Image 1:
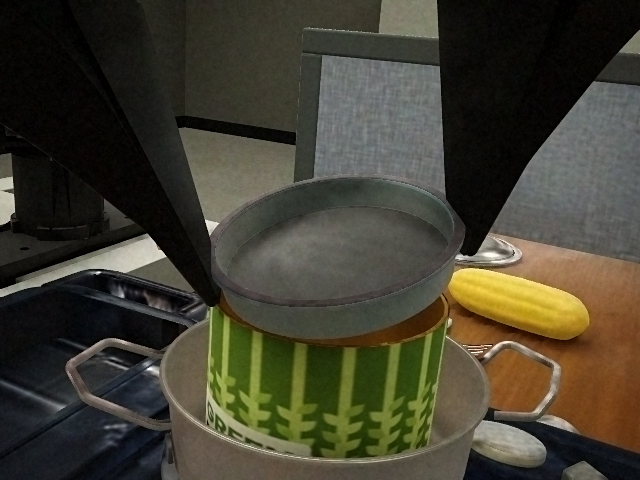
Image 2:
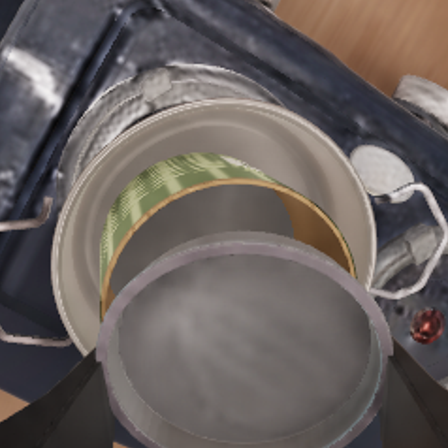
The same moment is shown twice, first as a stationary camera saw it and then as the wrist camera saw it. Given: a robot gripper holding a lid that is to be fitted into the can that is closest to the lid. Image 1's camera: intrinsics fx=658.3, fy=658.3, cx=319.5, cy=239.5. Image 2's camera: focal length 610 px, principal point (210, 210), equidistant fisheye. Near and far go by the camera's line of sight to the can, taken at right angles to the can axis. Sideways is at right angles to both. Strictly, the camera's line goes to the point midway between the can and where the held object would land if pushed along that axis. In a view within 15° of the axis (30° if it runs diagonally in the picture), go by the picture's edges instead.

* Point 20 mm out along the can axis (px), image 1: (336, 220)
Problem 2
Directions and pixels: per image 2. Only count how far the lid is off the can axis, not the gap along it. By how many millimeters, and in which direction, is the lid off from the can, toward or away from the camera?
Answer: 5.3 mm away from the camera
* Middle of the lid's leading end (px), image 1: (337, 266)
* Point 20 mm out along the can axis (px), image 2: (252, 343)
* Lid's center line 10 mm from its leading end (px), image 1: (332, 232)
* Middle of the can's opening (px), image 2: (233, 309)
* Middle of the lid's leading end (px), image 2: (244, 347)
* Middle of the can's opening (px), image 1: (330, 292)
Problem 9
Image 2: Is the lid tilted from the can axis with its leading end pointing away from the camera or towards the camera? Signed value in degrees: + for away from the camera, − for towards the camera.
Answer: -5
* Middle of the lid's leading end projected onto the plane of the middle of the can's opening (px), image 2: (236, 331)
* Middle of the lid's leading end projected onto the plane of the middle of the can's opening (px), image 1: (334, 301)
